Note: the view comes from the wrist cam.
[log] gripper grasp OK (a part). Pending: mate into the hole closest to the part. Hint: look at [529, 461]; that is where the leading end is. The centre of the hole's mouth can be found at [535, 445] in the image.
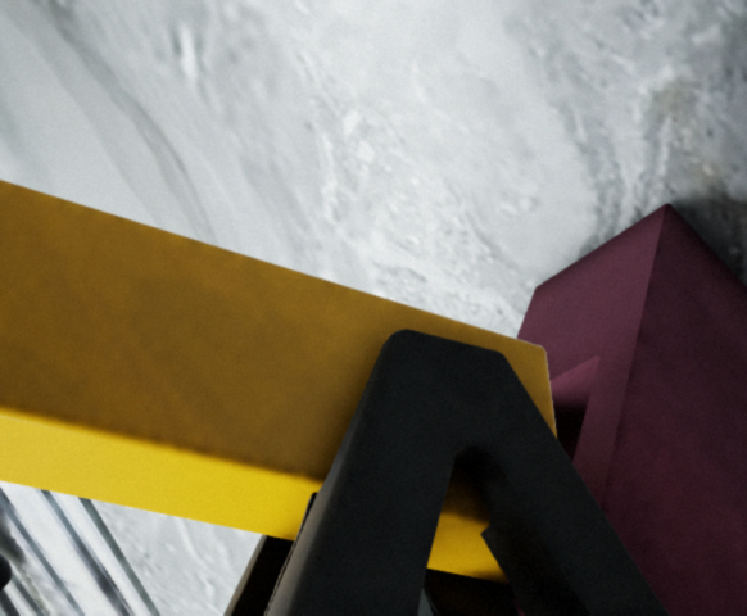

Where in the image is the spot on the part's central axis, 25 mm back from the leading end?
[348, 415]
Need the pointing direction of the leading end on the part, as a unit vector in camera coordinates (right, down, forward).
[0.91, 0.28, 0.31]
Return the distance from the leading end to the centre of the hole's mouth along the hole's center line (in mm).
9
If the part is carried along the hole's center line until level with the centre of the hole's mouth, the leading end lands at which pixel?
[573, 503]
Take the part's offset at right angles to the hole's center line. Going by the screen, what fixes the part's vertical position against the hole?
Bring it higher
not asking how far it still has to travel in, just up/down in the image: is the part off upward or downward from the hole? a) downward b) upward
a
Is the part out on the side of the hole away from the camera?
No
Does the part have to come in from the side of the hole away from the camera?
No
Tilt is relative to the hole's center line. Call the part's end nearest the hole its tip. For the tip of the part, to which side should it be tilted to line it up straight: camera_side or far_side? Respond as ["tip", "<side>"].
["tip", "camera_side"]
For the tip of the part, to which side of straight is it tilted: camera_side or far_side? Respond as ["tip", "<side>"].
["tip", "far_side"]
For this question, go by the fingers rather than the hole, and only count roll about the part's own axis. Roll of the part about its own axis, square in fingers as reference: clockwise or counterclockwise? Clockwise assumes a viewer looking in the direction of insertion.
Counterclockwise
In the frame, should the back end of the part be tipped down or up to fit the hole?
up
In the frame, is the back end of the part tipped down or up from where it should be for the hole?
down
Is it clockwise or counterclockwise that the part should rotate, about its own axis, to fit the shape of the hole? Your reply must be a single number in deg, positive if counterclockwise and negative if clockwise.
-1
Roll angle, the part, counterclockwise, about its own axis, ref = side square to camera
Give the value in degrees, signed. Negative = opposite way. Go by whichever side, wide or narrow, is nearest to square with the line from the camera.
35
